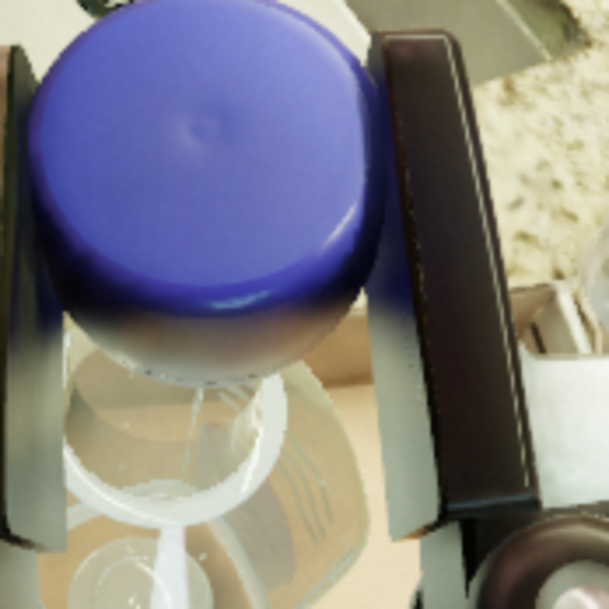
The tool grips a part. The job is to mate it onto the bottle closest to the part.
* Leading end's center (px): x=208, y=238
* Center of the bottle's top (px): x=167, y=348
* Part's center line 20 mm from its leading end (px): x=206, y=139
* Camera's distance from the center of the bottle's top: 11.1 cm
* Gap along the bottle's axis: 24 mm
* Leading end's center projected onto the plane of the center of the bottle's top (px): x=191, y=349
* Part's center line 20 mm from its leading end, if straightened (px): x=228, y=101

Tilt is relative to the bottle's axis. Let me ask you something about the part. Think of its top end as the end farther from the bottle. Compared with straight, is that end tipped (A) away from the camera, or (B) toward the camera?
B

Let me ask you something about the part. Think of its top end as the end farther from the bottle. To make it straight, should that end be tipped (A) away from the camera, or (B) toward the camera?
A

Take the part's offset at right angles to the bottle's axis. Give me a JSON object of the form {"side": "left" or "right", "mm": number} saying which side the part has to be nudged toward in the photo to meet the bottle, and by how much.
{"side": "left", "mm": 3}

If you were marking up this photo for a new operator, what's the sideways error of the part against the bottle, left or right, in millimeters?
Right, 3 mm

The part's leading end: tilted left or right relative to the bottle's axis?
Right

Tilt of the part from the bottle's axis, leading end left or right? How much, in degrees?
Right, 4°
